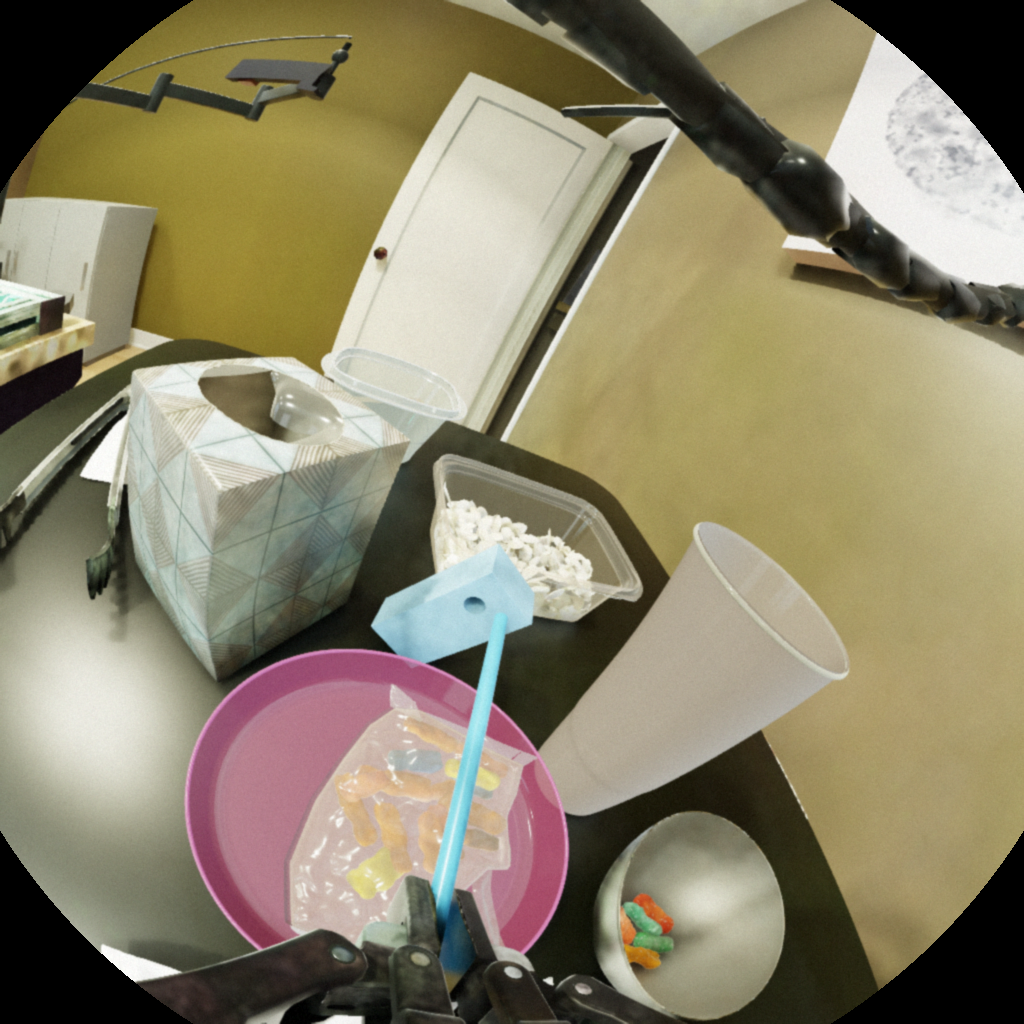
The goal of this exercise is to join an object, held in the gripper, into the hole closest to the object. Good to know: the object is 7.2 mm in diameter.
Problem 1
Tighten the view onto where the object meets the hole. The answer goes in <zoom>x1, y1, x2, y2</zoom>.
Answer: <zoom>420, 520, 570, 670</zoom>
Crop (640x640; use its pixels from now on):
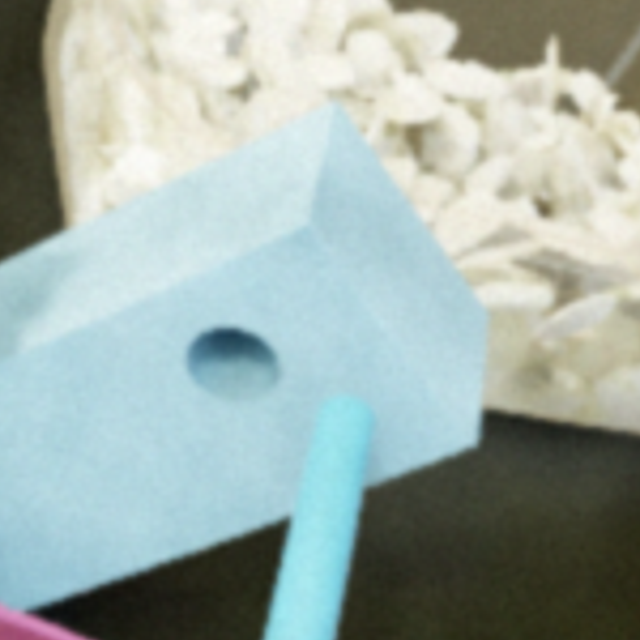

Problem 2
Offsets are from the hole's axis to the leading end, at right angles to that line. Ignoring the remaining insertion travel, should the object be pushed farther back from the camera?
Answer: Yes.

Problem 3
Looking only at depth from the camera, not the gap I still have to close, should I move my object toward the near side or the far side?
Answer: Toward the far side.

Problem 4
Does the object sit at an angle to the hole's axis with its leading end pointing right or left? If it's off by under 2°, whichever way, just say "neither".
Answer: neither

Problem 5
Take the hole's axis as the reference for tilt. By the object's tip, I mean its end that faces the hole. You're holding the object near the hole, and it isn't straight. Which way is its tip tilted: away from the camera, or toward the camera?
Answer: toward

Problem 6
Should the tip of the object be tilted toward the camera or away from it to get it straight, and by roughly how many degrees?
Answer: Away from the camera, 3°

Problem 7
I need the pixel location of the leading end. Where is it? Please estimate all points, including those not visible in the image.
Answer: [347, 412]

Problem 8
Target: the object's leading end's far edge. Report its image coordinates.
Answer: [342, 433]

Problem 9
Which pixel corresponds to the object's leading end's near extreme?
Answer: [352, 391]

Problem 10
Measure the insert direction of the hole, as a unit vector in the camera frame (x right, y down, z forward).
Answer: [0.10, -0.44, 0.89]

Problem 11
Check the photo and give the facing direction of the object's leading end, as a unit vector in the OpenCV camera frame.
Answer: [0.12, -0.48, 0.87]

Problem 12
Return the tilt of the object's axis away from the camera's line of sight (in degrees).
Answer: 44

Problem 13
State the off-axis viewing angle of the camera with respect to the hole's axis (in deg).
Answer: 41

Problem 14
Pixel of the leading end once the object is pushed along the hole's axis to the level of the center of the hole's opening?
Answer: [358, 353]
